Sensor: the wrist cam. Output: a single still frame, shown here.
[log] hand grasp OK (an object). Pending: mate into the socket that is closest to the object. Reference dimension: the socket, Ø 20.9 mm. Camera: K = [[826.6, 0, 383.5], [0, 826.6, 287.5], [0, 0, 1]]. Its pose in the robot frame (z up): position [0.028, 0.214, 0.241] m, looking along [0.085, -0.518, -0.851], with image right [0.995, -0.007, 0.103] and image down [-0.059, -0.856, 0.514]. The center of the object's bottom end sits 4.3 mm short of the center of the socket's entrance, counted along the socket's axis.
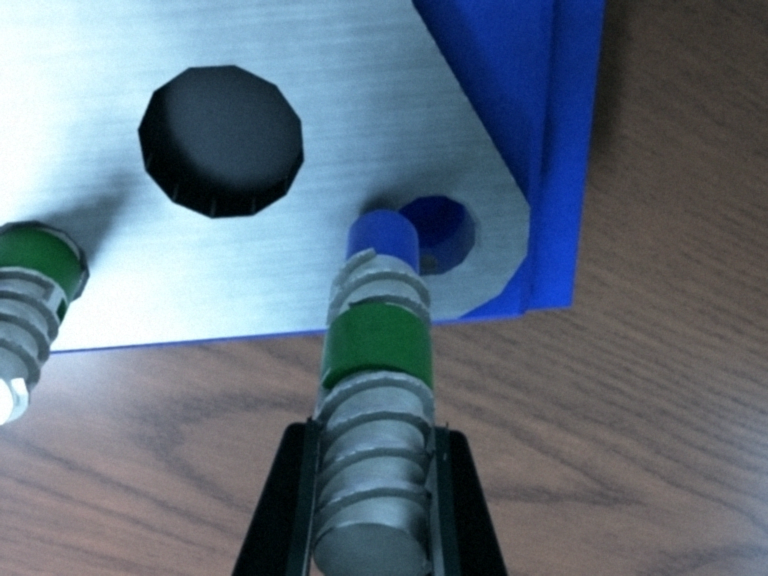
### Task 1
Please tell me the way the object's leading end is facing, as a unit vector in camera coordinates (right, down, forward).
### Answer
[0.02, -0.58, 0.81]
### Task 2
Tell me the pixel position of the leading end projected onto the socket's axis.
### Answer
(434, 247)
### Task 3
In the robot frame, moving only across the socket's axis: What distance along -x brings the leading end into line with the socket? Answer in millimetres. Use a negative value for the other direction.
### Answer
-11.9
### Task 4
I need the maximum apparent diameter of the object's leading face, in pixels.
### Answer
63 px
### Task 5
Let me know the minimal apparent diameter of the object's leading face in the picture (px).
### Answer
53 px
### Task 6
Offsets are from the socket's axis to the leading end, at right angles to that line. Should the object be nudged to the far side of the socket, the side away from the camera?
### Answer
Yes
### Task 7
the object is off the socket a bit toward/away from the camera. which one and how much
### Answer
toward, 7.0 mm
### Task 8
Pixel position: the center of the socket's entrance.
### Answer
(431, 239)
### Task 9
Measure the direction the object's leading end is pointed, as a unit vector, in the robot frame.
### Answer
[0.12, 0.08, -0.99]
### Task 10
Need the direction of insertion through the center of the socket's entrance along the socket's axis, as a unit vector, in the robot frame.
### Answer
[0.00, 0.00, -1.00]
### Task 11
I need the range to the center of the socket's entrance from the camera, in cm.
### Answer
19.3 cm
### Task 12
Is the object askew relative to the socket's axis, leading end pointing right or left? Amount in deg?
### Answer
Right, 8°
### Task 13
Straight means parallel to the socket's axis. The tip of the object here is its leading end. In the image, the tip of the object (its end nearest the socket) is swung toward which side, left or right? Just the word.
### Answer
right
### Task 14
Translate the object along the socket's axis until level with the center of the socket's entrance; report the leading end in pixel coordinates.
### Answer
(380, 225)
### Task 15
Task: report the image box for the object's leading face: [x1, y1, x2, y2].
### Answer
[351, 206, 414, 260]
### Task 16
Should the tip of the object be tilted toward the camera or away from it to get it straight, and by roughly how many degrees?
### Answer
Away from the camera, 3°
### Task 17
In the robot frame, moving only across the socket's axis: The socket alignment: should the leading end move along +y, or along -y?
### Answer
-y
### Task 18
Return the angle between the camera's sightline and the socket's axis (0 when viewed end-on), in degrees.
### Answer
29°
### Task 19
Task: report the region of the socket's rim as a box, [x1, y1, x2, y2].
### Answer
[385, 195, 478, 280]
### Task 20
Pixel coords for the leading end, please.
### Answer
(382, 234)
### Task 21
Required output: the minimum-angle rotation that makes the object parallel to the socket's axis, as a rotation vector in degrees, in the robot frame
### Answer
[-5, 7, 0]
